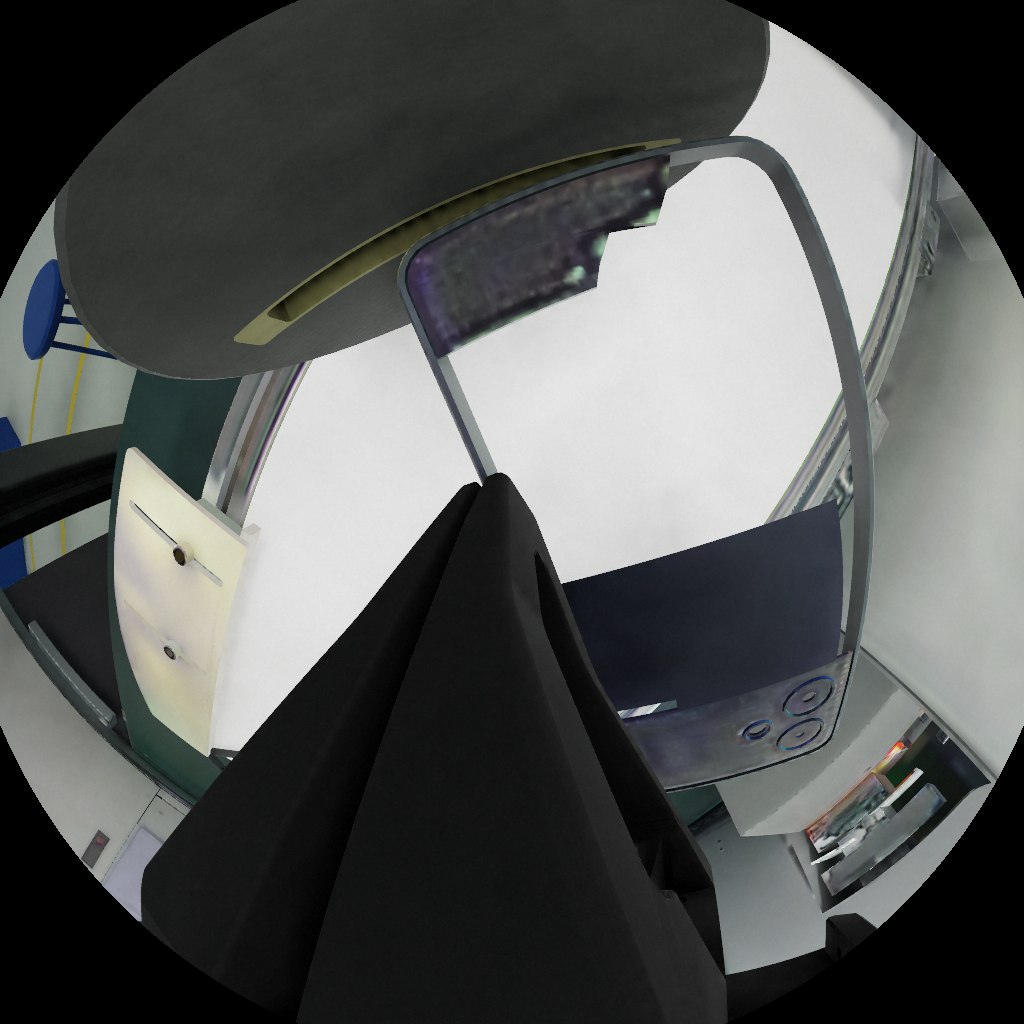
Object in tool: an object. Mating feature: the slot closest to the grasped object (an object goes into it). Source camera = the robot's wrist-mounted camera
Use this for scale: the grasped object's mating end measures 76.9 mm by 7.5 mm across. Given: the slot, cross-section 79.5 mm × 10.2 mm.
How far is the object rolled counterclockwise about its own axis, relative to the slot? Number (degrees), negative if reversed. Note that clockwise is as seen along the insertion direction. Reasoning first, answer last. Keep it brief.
Across its leading end, its midline runs from (407, 251) to (748, 139)
Matched to the slot, that would run from (390, 237) to (731, 157)
So it's rolled about 14° counterclockwise
Final answer: +14
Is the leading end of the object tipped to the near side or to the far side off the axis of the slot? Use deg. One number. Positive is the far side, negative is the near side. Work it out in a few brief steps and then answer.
Leading end at (581, 173)
50 mm back along its center line: (690, 433)
If it were straight, that would be at (703, 427)
The difference has a component of 2.0 px to the near side
At about 1.71 px/mm, that's 2.0 / 1.71 = 1.2 mm
Its tail end leans asin(1.2 / 50) = 1° that way, so its leading end points to the far side
Final answer: +1
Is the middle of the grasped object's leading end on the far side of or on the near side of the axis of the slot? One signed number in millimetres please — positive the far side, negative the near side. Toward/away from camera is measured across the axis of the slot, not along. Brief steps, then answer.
Leading end at (581, 173), slot at (456, 212)
Gap along the axis ≈ 4.4 mm
Pushed straight in, it lands at (569, 155)
Its miss has a component of 0.6 px to the near side
Scale that way ≈ 2.46 px/mm
Offset = 0.6 / 2.46 = 0.2 mm
Final answer: -0.2
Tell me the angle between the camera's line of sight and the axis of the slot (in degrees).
62°
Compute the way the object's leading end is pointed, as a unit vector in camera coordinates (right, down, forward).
[-0.38, -0.88, -0.27]
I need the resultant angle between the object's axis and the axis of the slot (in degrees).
3°
